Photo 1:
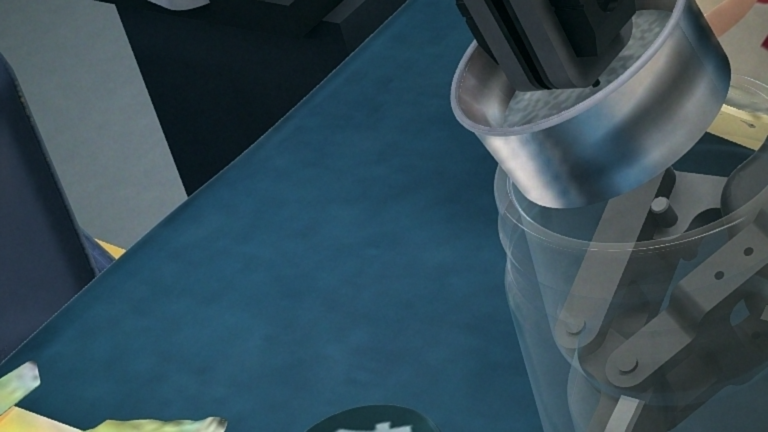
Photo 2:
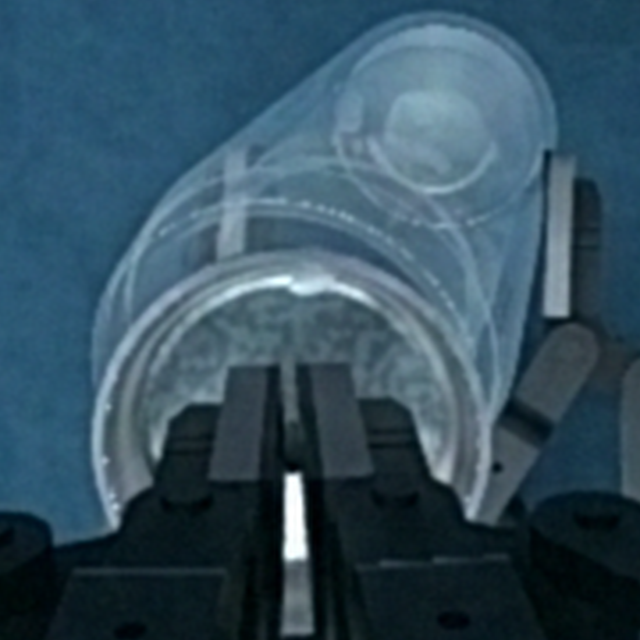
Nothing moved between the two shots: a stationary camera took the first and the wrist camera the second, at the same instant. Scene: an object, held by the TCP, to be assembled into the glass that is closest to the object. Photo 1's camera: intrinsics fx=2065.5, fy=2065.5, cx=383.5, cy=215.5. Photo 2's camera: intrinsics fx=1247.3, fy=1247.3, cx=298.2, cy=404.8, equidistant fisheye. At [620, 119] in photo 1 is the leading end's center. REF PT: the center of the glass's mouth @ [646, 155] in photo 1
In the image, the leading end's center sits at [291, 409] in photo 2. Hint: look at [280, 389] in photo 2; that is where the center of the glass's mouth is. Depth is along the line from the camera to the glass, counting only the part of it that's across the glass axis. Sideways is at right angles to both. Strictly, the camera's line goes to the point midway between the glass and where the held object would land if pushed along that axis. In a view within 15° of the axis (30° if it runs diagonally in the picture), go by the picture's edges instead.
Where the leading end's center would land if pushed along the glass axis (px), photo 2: [304, 385]
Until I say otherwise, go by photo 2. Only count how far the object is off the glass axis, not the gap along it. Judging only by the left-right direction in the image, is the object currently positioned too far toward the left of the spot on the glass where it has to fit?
No
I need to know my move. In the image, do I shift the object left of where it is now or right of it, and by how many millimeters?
Left of it, 2.8 mm
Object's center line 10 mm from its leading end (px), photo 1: [595, 82]
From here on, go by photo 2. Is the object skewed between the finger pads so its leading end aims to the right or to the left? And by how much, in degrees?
0°
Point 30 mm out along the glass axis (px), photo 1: [618, 25]
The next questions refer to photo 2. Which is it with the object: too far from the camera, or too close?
Too close to the camera, 2.7 mm.
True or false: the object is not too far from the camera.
True
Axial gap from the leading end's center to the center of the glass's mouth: 8.4 mm
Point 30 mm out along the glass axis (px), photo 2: [222, 483]
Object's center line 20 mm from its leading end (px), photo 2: [291, 447]
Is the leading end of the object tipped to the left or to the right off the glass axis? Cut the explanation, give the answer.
Left
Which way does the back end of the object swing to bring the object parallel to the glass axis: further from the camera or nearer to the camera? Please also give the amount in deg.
17° further
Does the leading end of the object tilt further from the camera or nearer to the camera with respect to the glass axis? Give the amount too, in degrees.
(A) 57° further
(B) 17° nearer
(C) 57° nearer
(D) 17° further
D
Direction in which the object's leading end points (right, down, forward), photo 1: [0.54, 0.68, 0.49]
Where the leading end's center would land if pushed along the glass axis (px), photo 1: [628, 154]
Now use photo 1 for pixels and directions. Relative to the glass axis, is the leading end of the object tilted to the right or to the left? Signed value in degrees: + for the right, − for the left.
18
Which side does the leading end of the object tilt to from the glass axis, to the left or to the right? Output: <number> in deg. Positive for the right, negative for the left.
18
